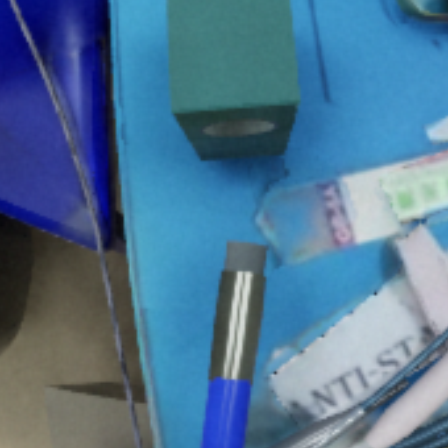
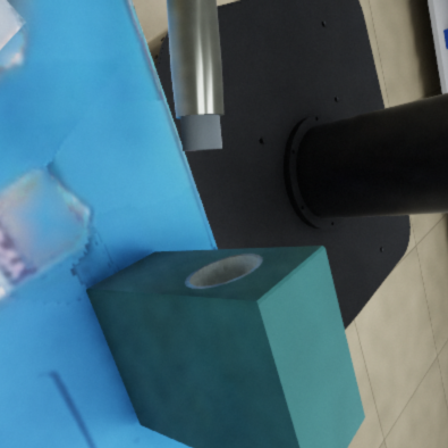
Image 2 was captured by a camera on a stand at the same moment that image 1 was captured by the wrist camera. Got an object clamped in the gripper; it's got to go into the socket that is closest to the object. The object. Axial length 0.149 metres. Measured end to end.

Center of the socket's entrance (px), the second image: (223, 270)
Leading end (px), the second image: (202, 149)
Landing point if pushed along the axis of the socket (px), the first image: (238, 124)

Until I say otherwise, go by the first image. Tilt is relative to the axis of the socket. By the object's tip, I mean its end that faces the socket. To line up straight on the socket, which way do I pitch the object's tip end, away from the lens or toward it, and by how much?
Toward the lens, 6.8°

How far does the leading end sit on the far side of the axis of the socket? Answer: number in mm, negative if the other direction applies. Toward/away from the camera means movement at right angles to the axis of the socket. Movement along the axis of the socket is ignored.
-4.2

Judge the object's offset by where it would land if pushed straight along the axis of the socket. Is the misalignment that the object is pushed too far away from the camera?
No
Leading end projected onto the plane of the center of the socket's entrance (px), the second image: (238, 270)
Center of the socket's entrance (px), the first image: (239, 128)
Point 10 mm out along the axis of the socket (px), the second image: (209, 225)

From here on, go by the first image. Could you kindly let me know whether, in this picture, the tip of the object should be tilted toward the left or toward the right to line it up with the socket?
The tip should be tilted toward the left.

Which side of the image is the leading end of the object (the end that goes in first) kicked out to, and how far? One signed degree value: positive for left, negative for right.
-11.2°
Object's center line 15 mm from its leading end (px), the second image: (196, 64)
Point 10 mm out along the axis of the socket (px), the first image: (242, 174)
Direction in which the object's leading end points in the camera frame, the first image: [0.12, -0.98, 0.18]
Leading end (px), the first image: (247, 244)
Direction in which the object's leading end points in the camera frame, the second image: [0.07, 0.98, 0.20]
